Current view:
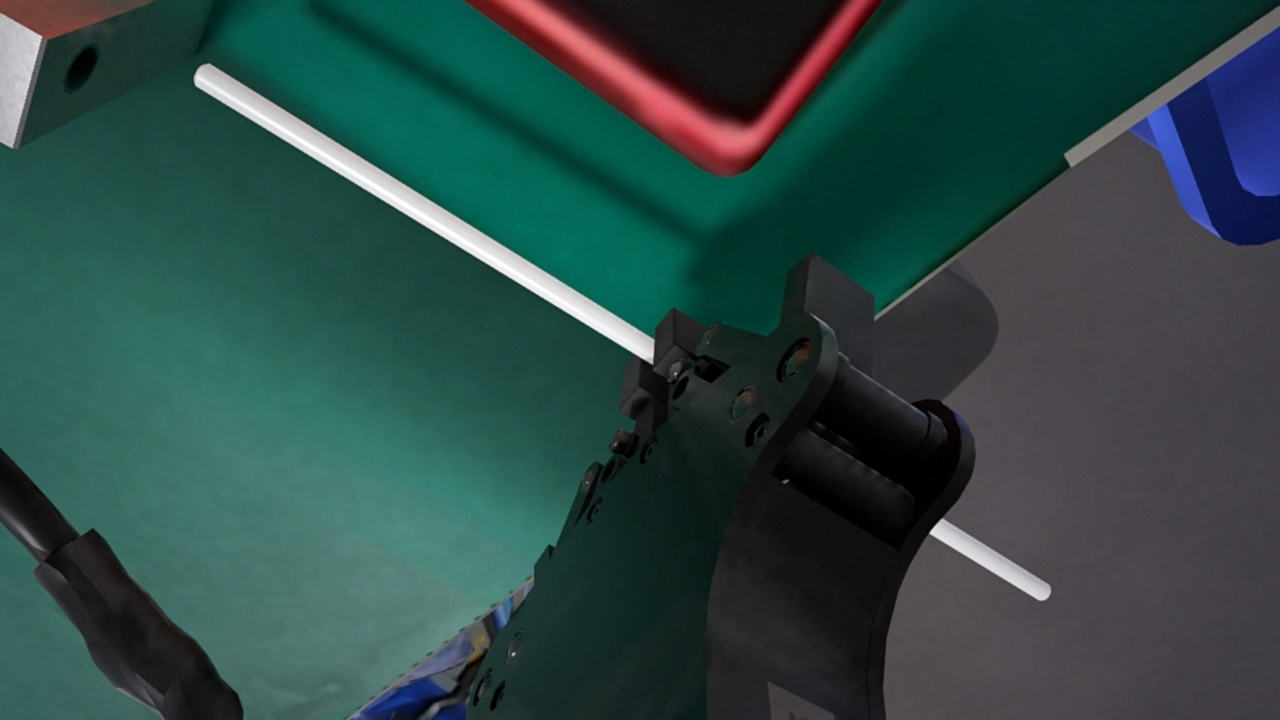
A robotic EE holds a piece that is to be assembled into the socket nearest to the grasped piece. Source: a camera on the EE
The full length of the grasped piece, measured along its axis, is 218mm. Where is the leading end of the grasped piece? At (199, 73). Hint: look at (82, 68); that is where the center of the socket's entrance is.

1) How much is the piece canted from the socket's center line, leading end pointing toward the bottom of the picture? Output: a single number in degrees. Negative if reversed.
-1
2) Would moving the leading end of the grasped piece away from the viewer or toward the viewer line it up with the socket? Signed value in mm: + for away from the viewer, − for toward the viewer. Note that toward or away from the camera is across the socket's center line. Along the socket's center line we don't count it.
-14
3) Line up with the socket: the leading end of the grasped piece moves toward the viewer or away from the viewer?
Toward
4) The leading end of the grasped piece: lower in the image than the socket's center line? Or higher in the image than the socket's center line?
Higher
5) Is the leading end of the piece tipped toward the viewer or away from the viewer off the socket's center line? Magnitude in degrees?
Away, 3°
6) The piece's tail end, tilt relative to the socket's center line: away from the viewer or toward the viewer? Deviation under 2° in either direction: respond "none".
Toward
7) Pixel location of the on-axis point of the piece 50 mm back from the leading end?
(449, 226)
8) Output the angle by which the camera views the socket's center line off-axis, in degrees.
70°
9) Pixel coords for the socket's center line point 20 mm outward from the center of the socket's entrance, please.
(209, 140)
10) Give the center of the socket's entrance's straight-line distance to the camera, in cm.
15.8 cm
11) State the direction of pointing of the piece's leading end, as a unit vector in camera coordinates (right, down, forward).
[-0.82, -0.50, -0.27]
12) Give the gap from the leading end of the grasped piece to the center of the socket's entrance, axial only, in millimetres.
10 mm
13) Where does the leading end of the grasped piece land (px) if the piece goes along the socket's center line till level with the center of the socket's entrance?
(140, 37)
